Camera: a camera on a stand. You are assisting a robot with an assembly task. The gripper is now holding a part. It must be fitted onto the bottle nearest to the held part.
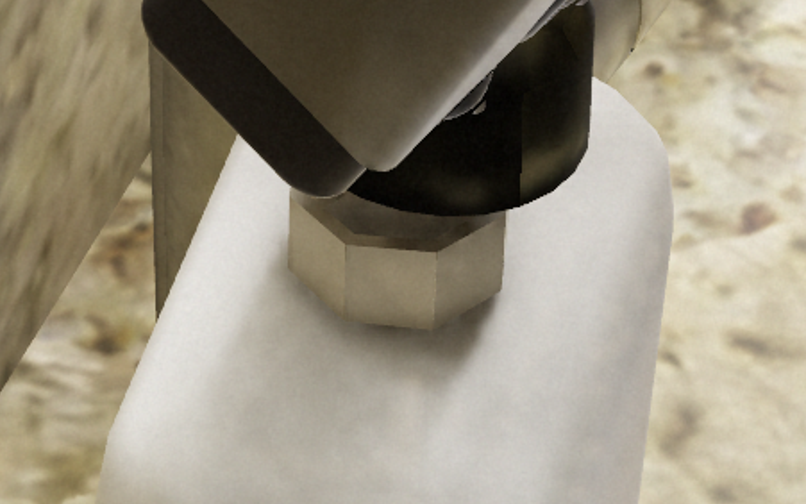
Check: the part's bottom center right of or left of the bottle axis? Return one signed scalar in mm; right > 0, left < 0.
2.8

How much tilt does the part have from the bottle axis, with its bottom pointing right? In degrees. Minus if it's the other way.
1

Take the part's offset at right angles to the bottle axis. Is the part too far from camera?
No

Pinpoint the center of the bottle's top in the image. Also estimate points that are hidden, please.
[401, 174]

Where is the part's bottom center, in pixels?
[436, 123]

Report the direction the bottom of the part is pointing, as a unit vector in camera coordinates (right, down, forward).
[0.02, 0.75, 0.66]

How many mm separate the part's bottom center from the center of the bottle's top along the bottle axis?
7.0 mm

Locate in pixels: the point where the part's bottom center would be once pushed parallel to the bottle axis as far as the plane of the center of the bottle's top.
[434, 184]
